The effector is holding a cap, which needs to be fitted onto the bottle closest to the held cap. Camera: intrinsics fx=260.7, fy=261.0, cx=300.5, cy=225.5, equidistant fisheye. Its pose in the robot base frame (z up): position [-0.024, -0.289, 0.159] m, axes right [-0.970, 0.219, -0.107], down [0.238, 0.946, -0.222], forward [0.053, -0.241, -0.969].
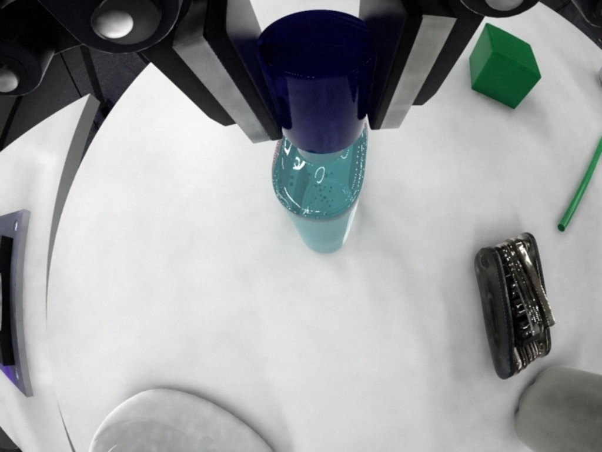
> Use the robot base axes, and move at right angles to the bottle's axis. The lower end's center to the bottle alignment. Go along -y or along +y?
-y

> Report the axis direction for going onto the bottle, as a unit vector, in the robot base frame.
[0.00, 0.00, -1.00]

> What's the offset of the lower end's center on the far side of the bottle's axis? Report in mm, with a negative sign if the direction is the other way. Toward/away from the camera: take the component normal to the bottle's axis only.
-2

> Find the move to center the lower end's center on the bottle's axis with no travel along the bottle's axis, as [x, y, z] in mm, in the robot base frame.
[0.4, -2.0, 0.0]

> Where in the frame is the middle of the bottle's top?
(321,142)

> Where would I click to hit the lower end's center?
(322,118)

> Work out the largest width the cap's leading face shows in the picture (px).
83

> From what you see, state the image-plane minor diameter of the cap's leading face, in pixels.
66

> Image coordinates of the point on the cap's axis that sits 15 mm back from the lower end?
(319,79)

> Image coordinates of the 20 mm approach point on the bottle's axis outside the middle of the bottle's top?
(317,102)

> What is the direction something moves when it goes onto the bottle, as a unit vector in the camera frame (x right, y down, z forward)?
[0.11, 0.22, 0.97]

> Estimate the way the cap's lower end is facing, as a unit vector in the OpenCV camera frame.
[0.10, 0.23, 0.97]

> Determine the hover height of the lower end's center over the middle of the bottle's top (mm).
15

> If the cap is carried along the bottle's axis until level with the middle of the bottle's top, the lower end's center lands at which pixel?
(323,146)

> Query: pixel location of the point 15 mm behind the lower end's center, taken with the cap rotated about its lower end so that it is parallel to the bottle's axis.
(319,79)
